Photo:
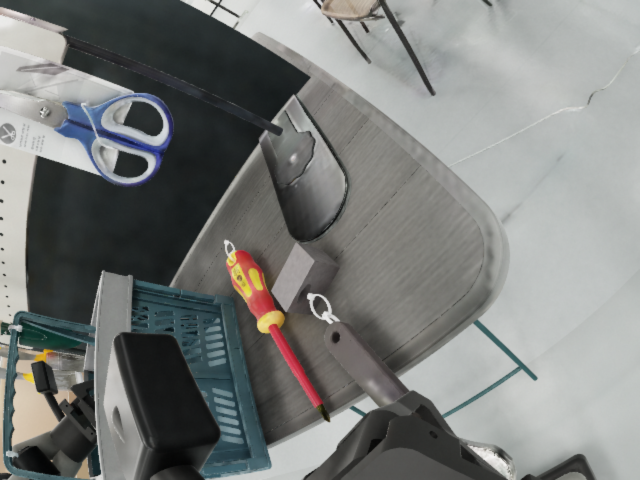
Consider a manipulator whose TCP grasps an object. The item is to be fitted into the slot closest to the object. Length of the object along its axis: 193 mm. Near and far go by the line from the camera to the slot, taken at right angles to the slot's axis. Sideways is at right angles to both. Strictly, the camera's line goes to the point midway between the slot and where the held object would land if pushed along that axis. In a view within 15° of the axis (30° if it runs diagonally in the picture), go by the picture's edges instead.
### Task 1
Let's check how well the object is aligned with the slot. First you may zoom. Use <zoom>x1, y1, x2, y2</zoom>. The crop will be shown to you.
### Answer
<zoom>250, 280, 350, 380</zoom>
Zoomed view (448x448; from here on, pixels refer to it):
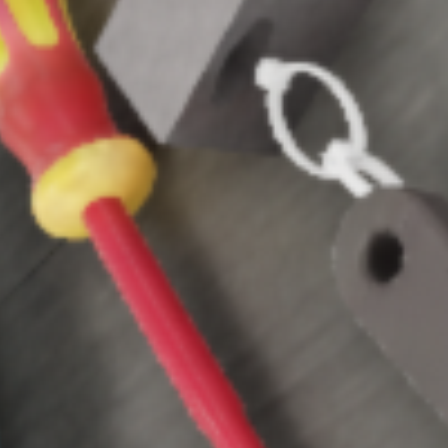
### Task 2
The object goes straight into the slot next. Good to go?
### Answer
No. Shift the object 2.8 mm to the left and 1.8 mm nearer to the camera. Then slide it straight in.
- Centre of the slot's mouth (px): (242, 63)
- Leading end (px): (263, 62)
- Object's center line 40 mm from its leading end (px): (395, 210)
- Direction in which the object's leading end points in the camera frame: [-0.51, -0.44, 0.74]
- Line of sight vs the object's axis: 48 degrees
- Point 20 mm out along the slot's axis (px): (302, 135)
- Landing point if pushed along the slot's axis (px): (260, 58)
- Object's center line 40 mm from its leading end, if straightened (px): (393, 214)
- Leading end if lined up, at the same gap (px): (246, 67)
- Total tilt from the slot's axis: 1 degree
